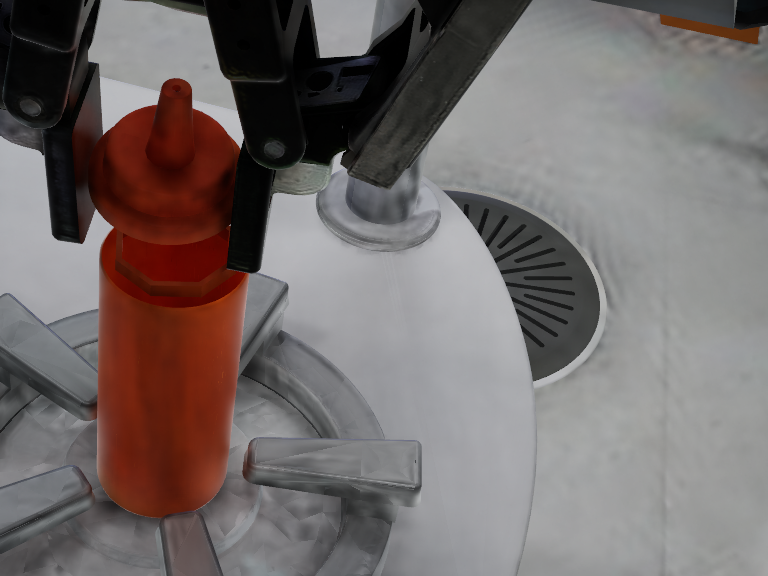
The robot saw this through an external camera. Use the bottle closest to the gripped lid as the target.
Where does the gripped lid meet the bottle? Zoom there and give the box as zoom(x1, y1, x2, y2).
zoom(0, 0, 370, 370)
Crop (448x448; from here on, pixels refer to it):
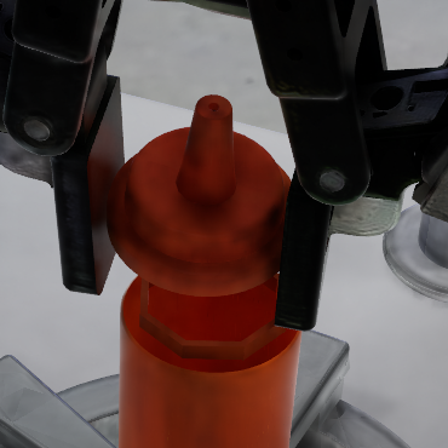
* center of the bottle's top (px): (213, 295)
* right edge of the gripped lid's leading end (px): (299, 228)
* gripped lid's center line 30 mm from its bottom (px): (207, 111)
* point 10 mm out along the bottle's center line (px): (214, 256)
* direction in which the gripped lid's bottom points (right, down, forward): [-0.14, 0.58, 0.80]
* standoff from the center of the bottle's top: 18 mm
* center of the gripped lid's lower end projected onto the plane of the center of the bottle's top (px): (201, 294)
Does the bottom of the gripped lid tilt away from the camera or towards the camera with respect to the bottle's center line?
away
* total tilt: 9°
